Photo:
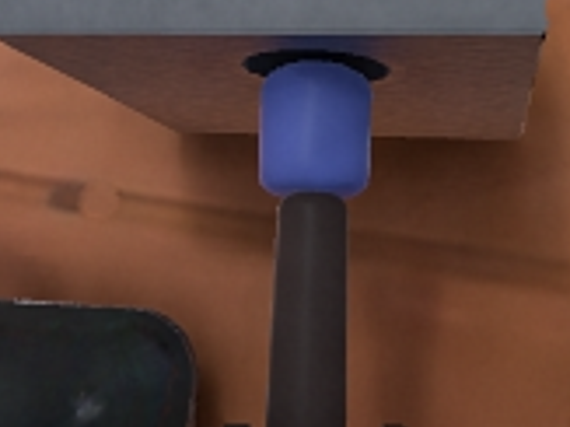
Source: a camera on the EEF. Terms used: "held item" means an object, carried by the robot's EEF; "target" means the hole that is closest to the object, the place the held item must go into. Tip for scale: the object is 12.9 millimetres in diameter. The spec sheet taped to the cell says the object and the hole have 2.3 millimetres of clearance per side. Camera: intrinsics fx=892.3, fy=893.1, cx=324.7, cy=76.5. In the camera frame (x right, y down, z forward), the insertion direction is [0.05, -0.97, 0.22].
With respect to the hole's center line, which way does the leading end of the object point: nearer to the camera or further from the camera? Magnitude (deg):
further, 4.6°

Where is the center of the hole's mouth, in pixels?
(316, 68)

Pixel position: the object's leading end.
(317, 72)

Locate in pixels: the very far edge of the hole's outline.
(315, 84)

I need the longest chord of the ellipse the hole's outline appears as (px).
148 px

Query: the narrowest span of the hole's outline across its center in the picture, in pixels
34 px

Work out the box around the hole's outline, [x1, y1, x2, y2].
[242, 49, 390, 85]

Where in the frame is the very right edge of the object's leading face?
(370, 74)

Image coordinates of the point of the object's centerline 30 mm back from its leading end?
(308, 336)

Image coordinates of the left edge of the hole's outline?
(241, 64)

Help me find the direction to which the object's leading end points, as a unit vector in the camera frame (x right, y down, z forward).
[0.03, -0.95, 0.30]

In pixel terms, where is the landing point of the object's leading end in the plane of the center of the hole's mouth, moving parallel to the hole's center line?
(317, 69)
